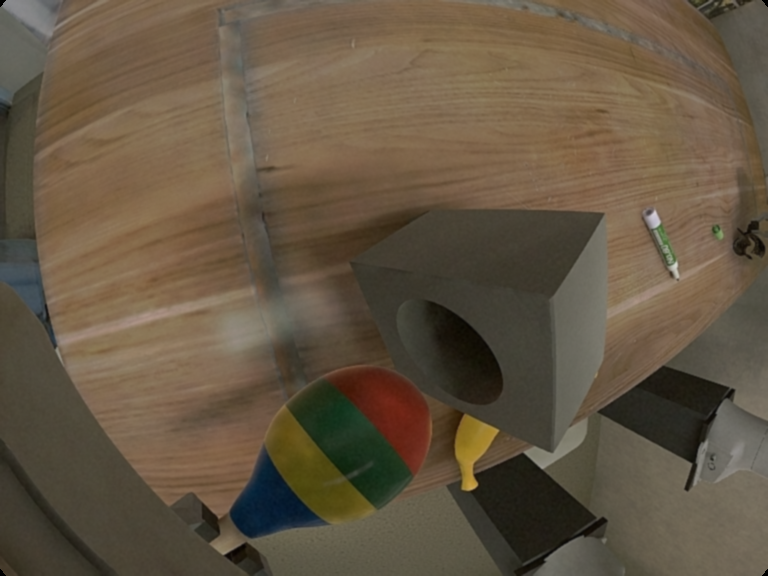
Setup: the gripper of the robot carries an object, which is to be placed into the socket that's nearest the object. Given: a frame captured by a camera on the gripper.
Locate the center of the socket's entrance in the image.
(445, 356)
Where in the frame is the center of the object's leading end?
(413, 386)
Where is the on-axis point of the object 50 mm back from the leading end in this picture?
(321, 465)
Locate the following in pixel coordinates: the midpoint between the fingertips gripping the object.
(214, 532)
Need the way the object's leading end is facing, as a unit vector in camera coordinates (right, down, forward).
[0.73, -0.55, 0.40]
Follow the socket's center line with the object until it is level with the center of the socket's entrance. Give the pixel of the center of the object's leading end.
(442, 358)
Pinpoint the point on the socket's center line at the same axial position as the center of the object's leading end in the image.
(416, 384)
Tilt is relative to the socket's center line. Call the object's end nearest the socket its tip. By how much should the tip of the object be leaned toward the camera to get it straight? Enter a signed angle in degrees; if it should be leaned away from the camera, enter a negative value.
-5°
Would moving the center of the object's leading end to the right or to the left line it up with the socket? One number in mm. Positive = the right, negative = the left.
0.1
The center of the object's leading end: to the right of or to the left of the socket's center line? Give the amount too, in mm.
left, 0.1 mm
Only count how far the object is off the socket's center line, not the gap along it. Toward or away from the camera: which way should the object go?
Toward the camera
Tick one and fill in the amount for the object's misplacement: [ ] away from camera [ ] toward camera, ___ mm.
Away from camera, 3.7 mm
